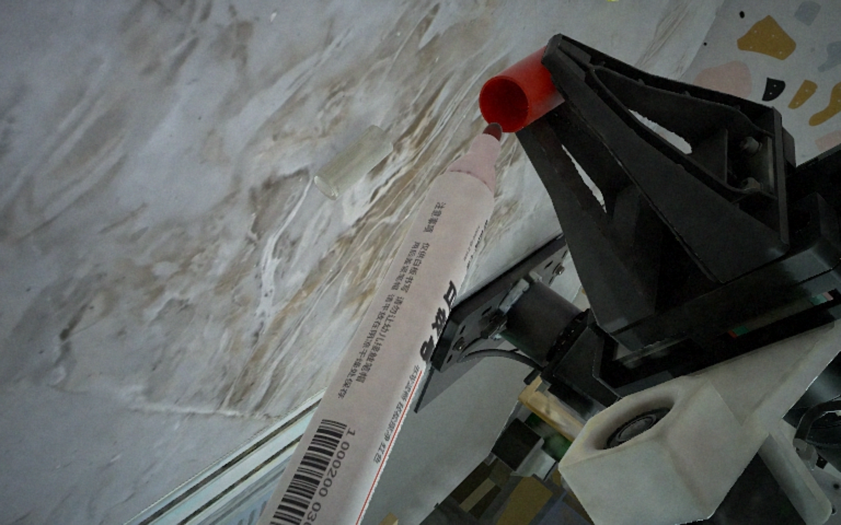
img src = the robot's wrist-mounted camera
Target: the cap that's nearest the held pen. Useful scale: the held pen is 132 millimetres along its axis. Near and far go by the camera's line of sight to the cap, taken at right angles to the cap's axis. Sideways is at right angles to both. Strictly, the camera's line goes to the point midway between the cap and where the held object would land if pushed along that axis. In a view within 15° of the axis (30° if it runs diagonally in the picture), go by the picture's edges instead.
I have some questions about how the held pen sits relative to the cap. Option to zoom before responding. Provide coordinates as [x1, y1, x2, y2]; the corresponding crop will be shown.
[410, 90, 580, 260]
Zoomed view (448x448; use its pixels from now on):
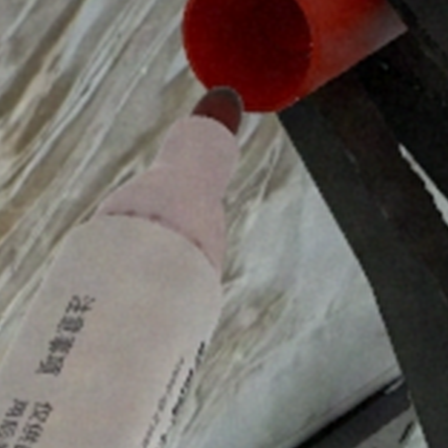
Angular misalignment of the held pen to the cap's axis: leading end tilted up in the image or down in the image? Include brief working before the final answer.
Leading end at x=228, y=92
30 mm back along its center line: x=128, y=307
If it were straight, that would be at x=67, y=202
The difference has a component of 122.0 px down in the image
At about 11.52 px/mm, that's 122.0 / 11.52 = 10.6 mm
Its back end leans asin(10.6 / 30) = 21° that way, so its leading end points up in the image
=> Up
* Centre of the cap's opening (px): x=248, y=40
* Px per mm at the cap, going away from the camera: 8.6
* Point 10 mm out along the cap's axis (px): x=202, y=70
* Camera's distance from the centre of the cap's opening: 19.7 cm
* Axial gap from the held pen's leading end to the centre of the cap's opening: 9.5 mm
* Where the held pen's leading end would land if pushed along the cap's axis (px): x=271, y=63
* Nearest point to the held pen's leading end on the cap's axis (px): x=204, y=68
